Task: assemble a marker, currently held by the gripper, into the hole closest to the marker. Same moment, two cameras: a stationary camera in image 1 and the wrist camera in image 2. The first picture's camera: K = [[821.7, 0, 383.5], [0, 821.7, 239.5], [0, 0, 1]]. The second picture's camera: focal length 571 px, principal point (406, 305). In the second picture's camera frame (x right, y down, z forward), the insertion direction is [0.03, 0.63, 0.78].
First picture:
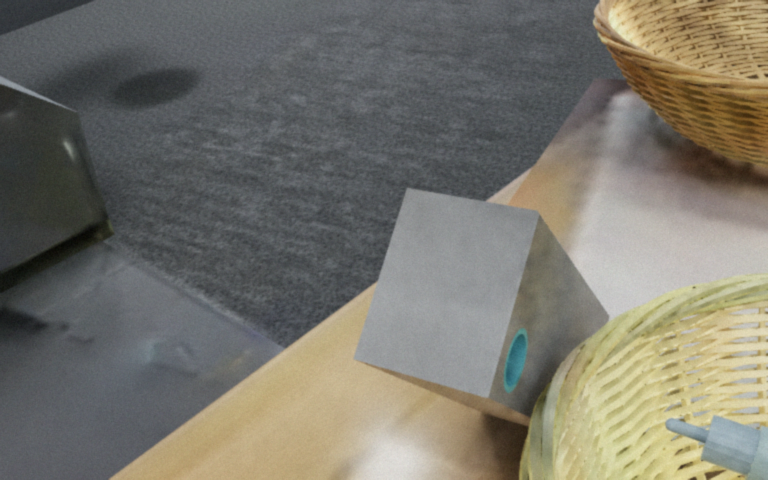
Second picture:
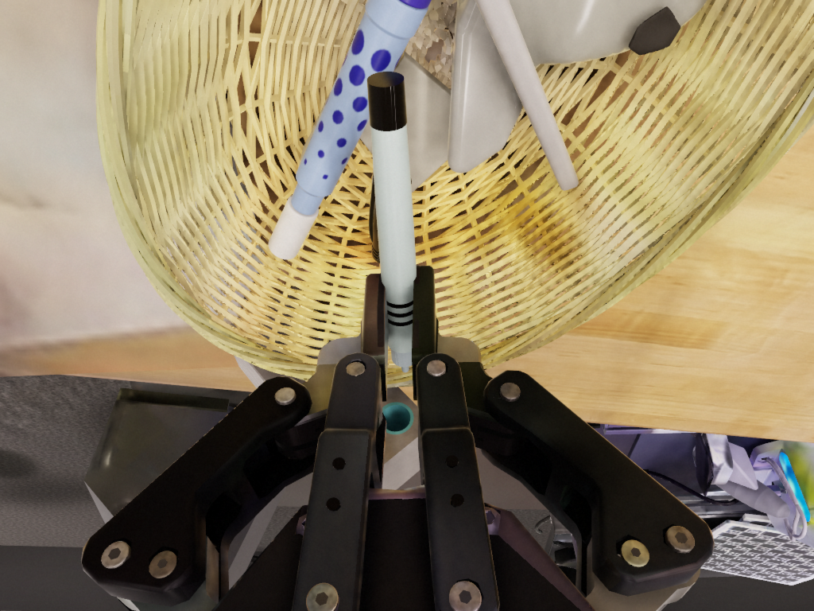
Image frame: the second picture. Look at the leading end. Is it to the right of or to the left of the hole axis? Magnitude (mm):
Right, 5.3 mm

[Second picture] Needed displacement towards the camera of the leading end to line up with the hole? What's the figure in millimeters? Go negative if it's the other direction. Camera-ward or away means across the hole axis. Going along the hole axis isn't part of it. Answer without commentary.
0.6

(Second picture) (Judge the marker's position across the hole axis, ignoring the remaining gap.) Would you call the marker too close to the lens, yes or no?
No

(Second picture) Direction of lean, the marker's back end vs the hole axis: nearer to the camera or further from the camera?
Further

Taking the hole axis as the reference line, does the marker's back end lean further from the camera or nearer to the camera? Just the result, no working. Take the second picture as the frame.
Further

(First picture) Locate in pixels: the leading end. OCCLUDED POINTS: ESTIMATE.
(665, 422)

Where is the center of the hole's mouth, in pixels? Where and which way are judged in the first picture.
(516, 360)

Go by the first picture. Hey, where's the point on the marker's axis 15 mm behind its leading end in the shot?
(743, 449)

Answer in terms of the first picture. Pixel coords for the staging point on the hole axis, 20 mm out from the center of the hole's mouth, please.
(604, 383)

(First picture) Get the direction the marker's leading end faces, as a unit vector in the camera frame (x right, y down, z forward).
[-0.88, -0.27, 0.38]

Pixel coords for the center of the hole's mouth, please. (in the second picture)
(395, 418)

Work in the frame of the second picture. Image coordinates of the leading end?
(405, 371)

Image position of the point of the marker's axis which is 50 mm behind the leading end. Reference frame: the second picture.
(398, 267)

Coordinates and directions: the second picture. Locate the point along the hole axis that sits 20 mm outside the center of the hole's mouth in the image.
(393, 393)

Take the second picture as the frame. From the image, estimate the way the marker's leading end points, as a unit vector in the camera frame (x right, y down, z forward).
[0.04, 0.71, 0.70]

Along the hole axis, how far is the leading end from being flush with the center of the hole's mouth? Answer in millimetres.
33.8 mm

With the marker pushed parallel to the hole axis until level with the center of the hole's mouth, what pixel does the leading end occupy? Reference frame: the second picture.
(408, 415)

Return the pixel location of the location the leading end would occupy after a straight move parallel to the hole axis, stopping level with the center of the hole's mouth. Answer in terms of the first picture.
(507, 378)

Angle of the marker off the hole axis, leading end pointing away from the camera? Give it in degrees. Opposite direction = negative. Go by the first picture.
-5

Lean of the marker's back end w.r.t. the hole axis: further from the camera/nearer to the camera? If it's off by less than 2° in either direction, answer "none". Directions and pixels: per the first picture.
Further
